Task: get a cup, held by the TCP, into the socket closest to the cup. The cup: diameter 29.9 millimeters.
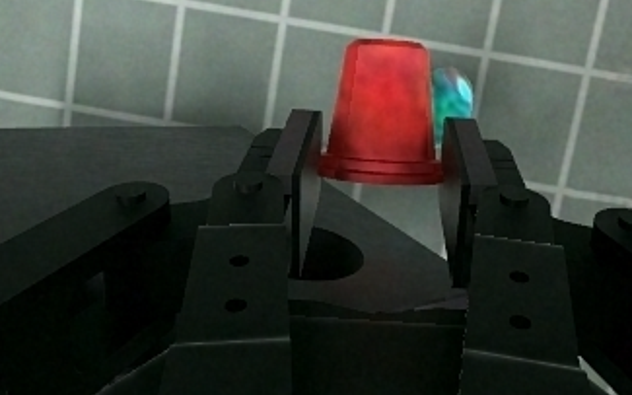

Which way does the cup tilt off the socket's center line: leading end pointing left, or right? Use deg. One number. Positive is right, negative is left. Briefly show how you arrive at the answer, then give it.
Leading end at (379, 176)
30 mm back along its center line: (387, 48)
If it were straight, that would be at (402, 51)
The difference has a component of 14.2 px left
At about 4.34 px/mm, that's 14.2 / 4.34 = 3.3 mm
Its tail end leans asin(3.3 / 30) = 6° that way, so its leading end points right
Answer: +6
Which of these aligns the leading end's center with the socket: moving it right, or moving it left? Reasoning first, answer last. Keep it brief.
Leading end at (379, 176), socket at (300, 249)
Gap along the axis ≈ 21.3 mm
Pushed straight in, it lands at (364, 260)
Its miss has a component of 64.8 px right
Scale that way ≈ 4.17 px/mm
Offset = 64.8 / 4.17 = 15.5 mm
Answer: Left
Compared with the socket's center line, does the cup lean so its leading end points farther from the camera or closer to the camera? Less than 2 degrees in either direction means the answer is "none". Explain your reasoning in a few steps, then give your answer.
If it were straight, the cup would be seen about 73° from end-on
It's seen about 84° from end-on
Its tail end leans 84 - 73 = 11° farther from the camera, so its leading end points closer to the camera
Answer: Closer
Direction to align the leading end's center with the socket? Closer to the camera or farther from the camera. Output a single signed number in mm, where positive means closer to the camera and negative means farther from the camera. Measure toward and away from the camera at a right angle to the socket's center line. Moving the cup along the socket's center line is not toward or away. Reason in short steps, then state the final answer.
Leading end at (379, 176), socket at (300, 249)
Gap along the axis ≈ 21.3 mm
Pushed straight in, it lands at (364, 260)
Its miss has a component of 0.4 px closer to the camera
Scale that way ≈ 1.78 px/mm
Offset = 0.4 / 1.78 = 0.2 mm
Answer: -0.2
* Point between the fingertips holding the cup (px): (380, 163)
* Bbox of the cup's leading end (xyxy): [315, 169, 443, 185]
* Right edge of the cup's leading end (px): (443, 180)
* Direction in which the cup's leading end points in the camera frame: [-0.06, 1.00, -0.02]
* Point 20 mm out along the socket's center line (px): (313, 170)
